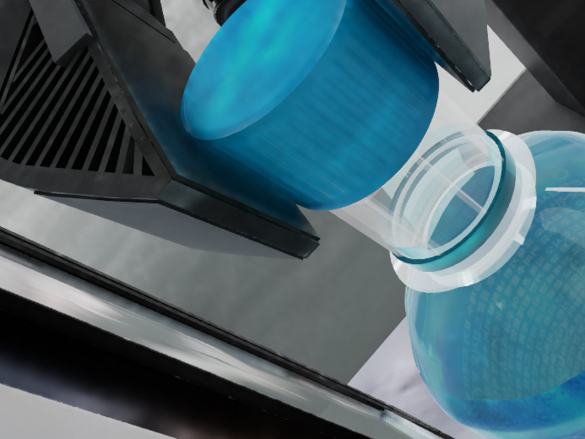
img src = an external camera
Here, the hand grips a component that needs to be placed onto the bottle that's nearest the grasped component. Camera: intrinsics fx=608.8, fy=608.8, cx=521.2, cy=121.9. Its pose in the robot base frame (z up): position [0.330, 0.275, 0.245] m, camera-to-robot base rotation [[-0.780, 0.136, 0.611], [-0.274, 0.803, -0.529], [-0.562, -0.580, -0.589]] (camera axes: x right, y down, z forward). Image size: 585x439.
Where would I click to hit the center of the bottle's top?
[376, 138]

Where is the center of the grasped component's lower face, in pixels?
[357, 120]

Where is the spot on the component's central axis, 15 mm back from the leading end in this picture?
[288, 65]

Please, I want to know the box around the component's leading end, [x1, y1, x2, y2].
[281, 41, 440, 211]

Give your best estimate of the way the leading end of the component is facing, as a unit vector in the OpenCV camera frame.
[0.46, 0.52, 0.72]

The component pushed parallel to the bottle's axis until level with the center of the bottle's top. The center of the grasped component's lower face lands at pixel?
[370, 130]

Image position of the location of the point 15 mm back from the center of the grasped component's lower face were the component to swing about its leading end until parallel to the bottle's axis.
[283, 60]

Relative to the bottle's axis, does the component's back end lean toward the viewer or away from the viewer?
Toward

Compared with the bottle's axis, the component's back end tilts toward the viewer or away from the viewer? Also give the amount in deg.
9.8° toward

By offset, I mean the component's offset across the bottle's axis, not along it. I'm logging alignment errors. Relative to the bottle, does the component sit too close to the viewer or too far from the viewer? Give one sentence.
It sits too far from the viewer.

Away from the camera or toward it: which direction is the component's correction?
Toward the camera.

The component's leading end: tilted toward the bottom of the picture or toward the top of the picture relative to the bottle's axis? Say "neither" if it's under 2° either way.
neither

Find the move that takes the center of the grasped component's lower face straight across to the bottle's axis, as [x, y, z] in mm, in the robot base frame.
[-2.9, 2.1, 0.0]

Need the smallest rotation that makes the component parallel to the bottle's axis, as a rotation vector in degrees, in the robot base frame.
[5, 8, 0]

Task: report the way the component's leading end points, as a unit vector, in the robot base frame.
[0.15, -0.09, -0.99]
